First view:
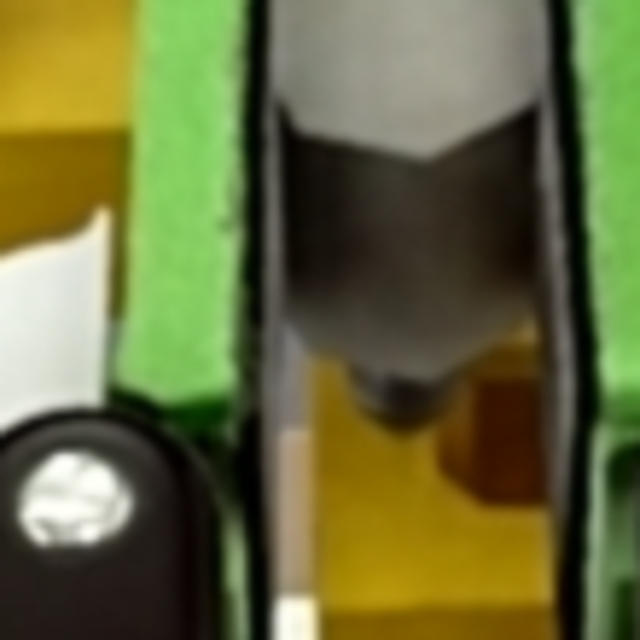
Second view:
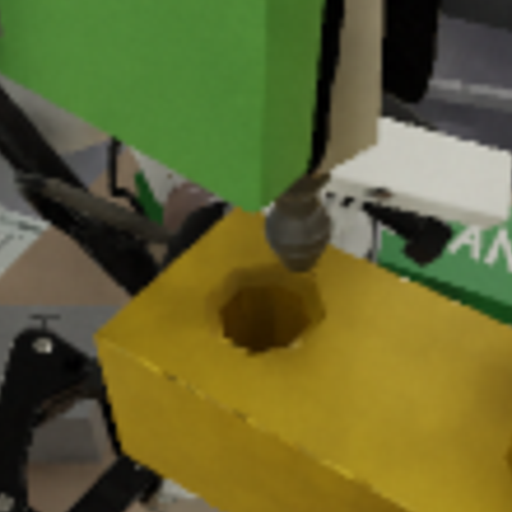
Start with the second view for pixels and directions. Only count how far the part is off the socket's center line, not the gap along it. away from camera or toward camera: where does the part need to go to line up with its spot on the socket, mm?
toward camera, 5 mm

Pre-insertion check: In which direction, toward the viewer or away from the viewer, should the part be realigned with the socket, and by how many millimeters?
Toward the viewer, 5 mm

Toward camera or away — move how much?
5 mm toward the camera.

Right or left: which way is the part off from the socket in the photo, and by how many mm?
Right, 4 mm

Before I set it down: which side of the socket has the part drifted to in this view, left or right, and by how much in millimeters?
Right, 4 millimeters

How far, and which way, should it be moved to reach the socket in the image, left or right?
4 mm left
